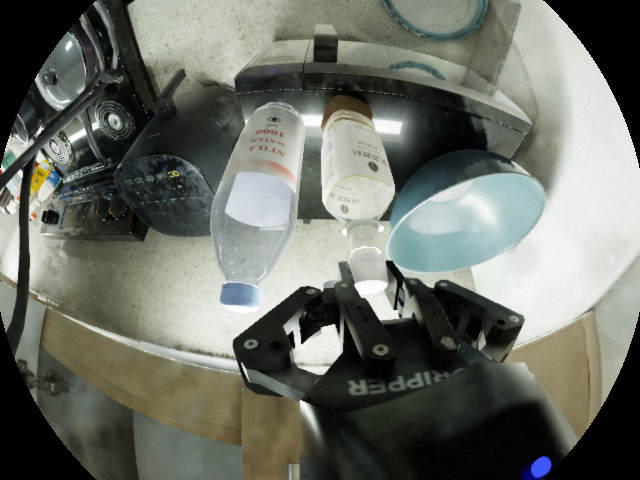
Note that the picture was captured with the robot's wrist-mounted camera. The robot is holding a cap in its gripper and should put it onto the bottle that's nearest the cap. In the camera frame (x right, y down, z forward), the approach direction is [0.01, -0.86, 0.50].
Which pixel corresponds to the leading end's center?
(365, 263)
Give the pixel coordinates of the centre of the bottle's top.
(365, 254)
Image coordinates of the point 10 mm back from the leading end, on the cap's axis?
(367, 275)
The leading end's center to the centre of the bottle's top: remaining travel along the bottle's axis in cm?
0.65 cm
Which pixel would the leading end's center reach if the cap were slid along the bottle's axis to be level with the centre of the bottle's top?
(365, 255)
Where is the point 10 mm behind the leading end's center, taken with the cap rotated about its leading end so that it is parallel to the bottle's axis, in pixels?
(366, 275)
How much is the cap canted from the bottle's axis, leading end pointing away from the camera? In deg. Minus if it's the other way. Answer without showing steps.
5
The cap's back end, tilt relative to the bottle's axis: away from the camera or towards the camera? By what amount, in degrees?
5° towards
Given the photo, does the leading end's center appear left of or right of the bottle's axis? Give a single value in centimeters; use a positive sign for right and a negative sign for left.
-0.02
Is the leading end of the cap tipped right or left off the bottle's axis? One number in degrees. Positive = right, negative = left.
-2
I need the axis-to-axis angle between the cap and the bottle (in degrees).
5
